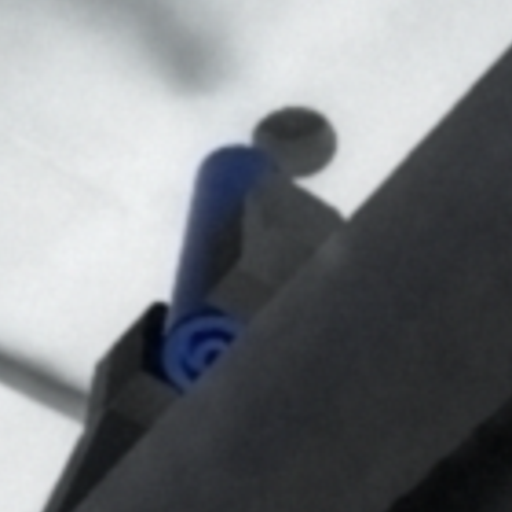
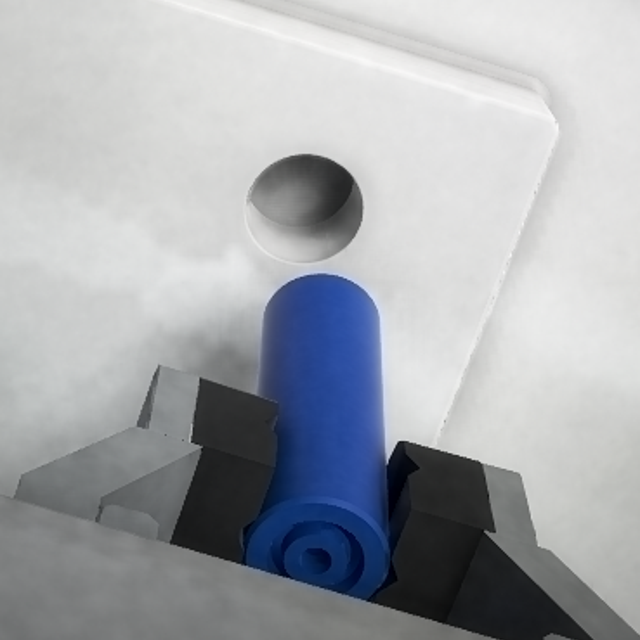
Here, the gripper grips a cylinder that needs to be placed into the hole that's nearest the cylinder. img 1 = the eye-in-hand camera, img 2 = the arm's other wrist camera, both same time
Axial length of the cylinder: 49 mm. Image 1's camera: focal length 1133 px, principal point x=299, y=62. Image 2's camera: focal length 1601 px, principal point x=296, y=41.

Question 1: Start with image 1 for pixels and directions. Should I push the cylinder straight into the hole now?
No. Swing the cylinder's back end 2.7 degrees right and 5.8 degrees farther from the camera, pivoting on its leading end. Move the cylinder 10 mm right and 2 mm farther from the camera. Then slide it straight in.
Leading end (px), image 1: x=239, y=182
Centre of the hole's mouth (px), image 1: x=293, y=143
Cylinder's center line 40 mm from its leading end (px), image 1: x=221, y=318
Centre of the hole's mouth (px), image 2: x=304, y=210
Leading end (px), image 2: x=321, y=323
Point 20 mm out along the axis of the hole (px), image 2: x=312, y=268
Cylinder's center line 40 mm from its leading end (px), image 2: x=316, y=507
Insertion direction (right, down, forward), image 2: [-0.05, -0.28, 0.96]
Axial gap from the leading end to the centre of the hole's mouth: 15 mm
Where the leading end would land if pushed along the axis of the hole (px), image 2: x=314, y=276
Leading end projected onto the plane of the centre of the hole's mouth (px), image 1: x=240, y=135
